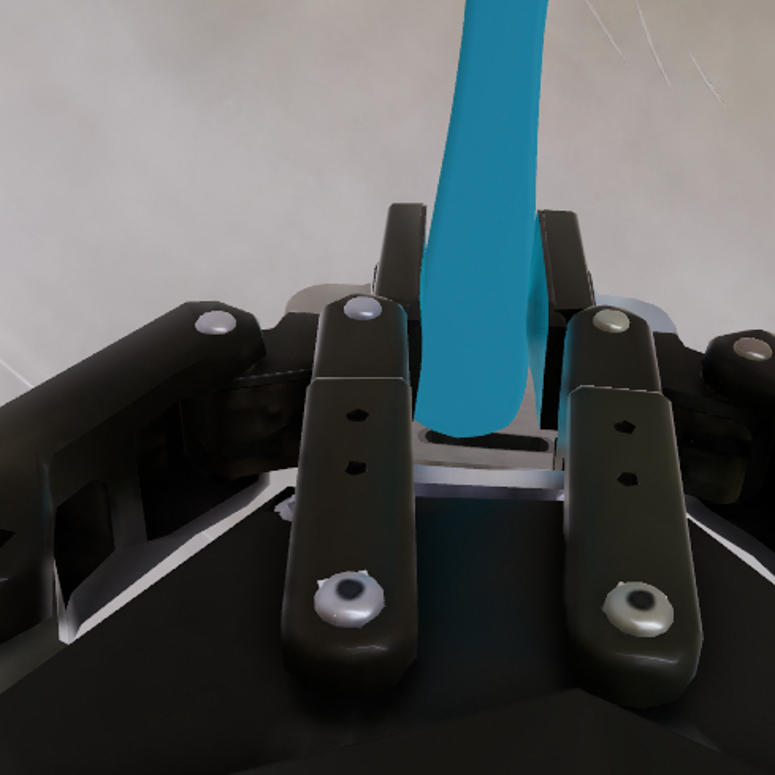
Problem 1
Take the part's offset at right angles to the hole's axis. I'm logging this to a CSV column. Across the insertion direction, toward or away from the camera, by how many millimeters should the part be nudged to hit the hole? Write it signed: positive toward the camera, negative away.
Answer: -12
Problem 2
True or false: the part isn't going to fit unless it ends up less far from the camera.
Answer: False
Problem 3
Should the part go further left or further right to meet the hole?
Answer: right
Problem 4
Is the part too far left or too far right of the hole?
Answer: left
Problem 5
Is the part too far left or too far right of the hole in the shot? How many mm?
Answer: Left, 6 mm
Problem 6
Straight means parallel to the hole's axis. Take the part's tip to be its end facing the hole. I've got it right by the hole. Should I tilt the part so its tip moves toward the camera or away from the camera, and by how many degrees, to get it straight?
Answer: Tip toward the camera, 14°
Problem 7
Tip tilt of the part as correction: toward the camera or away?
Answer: As correction, the tip should be tilted 14° toward the camera.
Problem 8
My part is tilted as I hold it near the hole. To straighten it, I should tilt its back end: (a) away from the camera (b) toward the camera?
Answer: a
